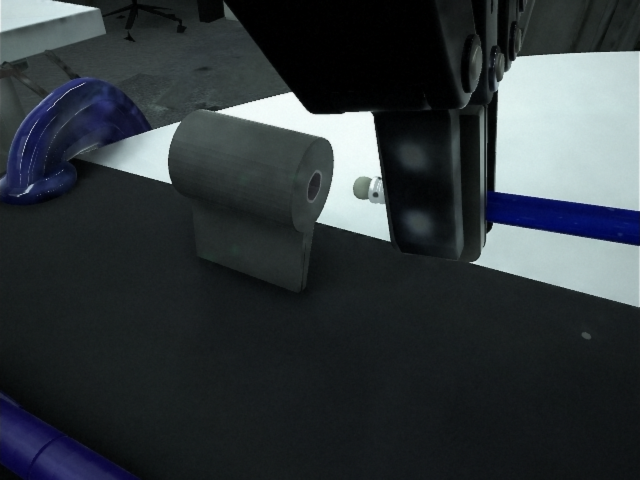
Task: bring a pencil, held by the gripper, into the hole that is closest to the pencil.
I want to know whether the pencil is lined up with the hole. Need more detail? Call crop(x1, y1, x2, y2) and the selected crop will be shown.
crop(290, 120, 410, 240)
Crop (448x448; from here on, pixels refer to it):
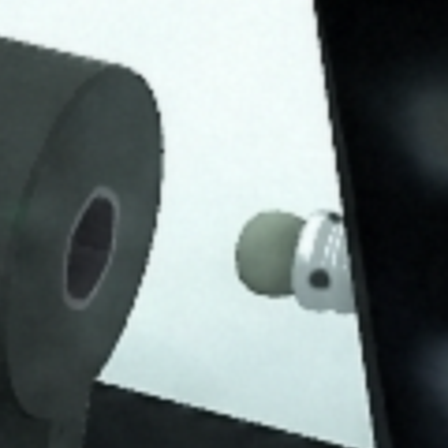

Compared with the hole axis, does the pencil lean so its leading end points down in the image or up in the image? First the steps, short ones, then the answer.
Leading end at (238, 248)
10 mm back along its center line: (372, 268)
If it were straight, that would be at (372, 284)
The difference has a component of 15.5 px up in the image
At about 14.62 px/mm, that's 15.5 / 14.62 = 1.1 mm
Its back end leans asin(1.1 / 10) = 6° that way, so its leading end points down in the image
So: Down

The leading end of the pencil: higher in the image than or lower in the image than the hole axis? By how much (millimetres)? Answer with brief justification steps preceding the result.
Leading end at (238, 248), hole at (90, 248)
Gap along the axis ≈ 11.6 mm
Pushed straight in, it lands at (92, 209)
Its miss has a component of 38.4 px up in the image
Scale that way ≈ 13.6 px/mm
Offset = 38.4 / 13.6 = 2.8 mm
So: Higher, 2.8 mm

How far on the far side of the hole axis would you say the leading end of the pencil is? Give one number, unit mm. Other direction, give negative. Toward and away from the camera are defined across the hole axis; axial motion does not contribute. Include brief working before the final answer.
Leading end at (238, 248), hole at (90, 248)
Gap along the axis ≈ 11.6 mm
Pushed straight in, it lands at (92, 209)
Its miss has a component of 8.6 px closer to the camera
Scale that way ≈ 4.93 px/mm
Offset = 8.6 / 4.93 = 1.7 mm
So: -1.7

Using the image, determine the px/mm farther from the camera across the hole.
4.9

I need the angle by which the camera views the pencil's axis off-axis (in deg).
68°

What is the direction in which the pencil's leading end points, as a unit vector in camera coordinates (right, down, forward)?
[-0.89, -0.19, 0.42]
